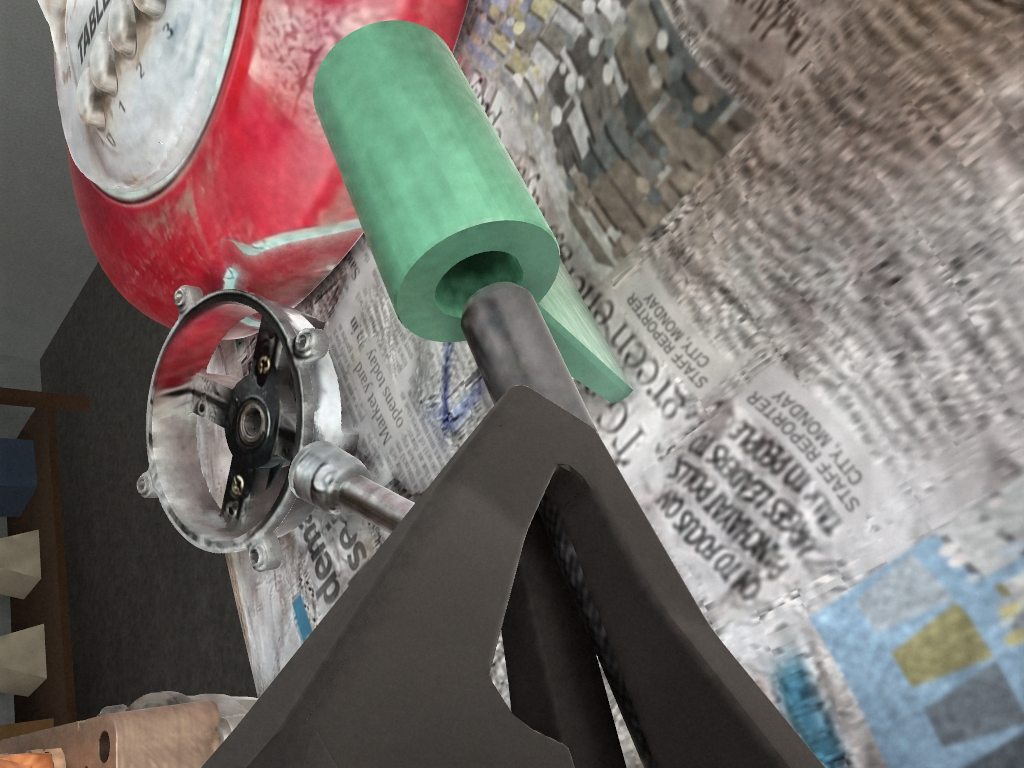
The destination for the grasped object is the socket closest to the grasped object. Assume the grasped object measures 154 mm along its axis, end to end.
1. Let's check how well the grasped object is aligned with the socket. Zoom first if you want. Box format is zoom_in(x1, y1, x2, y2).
zoom_in(410, 200, 620, 410)
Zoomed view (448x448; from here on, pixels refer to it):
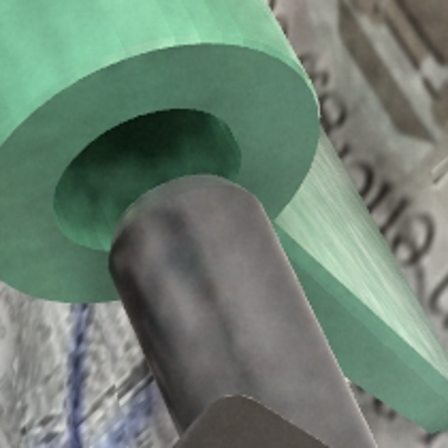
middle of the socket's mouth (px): x=149, y=182
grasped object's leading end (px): x=176, y=216
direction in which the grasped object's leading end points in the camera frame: [-0.36, -0.82, 0.45]
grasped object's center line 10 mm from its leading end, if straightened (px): x=224, y=316
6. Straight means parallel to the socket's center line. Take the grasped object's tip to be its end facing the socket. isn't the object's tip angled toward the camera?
yes
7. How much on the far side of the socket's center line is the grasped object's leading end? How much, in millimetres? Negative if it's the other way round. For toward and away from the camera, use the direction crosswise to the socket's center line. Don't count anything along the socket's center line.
2
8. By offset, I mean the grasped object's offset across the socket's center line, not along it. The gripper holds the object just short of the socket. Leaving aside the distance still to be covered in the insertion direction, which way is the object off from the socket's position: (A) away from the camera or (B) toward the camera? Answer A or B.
A
